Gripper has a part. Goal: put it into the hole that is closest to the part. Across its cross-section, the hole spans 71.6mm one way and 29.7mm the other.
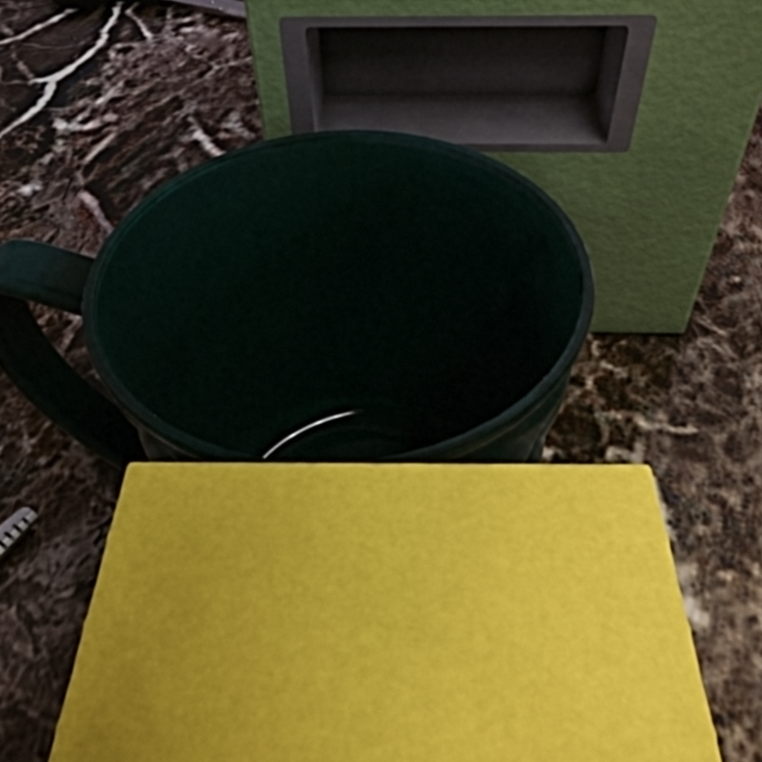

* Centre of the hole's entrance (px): [462, 88]
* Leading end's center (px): [388, 516]
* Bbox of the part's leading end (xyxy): [125, 457, 652, 566]
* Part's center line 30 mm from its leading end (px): [385, 730]
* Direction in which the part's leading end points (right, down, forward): [0.01, -0.74, 0.67]
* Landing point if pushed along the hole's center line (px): [407, 87]

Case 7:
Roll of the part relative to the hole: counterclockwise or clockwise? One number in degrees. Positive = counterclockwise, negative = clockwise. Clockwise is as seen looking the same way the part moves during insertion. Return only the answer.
-0.9

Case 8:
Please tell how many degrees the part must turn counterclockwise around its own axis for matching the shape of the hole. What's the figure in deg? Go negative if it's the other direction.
0.9

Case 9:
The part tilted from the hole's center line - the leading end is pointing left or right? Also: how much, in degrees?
Left, 1.6°

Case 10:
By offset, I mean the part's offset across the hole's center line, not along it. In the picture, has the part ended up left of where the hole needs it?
Yes

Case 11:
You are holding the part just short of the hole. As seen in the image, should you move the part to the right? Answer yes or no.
Yes

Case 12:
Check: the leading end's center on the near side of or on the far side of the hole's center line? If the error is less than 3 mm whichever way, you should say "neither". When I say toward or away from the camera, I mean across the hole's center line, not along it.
neither

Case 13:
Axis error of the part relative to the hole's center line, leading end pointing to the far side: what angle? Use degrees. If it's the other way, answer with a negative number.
0.2

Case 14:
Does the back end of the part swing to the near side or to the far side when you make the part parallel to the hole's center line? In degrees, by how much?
Far side, 0.2°
